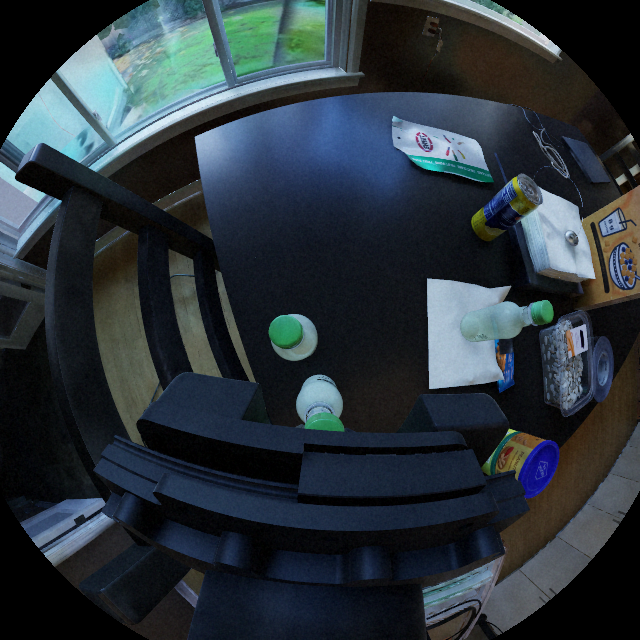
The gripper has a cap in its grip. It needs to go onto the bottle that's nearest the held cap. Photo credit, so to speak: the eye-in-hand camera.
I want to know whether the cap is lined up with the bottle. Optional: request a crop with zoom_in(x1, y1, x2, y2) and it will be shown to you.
zoom_in(270, 360, 370, 460)
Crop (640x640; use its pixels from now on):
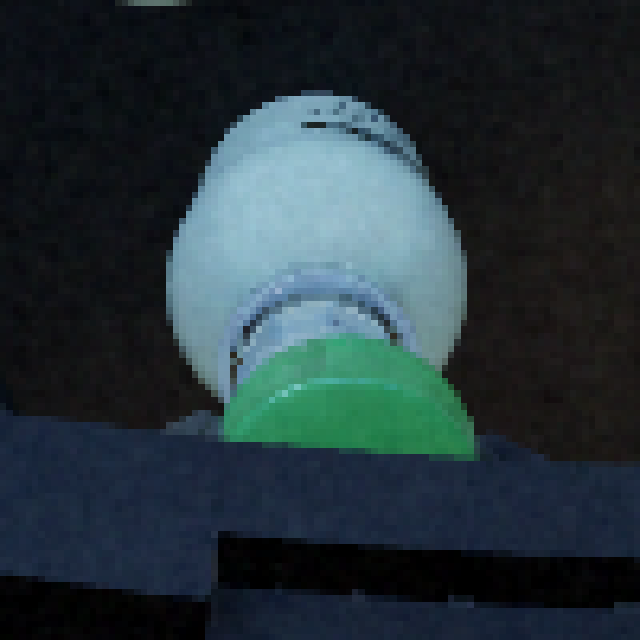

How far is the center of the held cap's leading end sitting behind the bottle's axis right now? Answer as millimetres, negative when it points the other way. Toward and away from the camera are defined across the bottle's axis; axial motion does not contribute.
-3.2

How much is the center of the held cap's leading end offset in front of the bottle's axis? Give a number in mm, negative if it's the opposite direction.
3.2
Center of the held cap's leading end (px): (345, 457)
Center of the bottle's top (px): (321, 408)
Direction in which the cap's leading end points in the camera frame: [0.01, 0.18, 0.98]
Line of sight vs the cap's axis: 15°

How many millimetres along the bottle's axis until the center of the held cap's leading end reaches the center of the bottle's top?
Hard to tell at this size: about 25 to 45 mm. A closer look would help.
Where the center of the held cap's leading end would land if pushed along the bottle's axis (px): (338, 381)
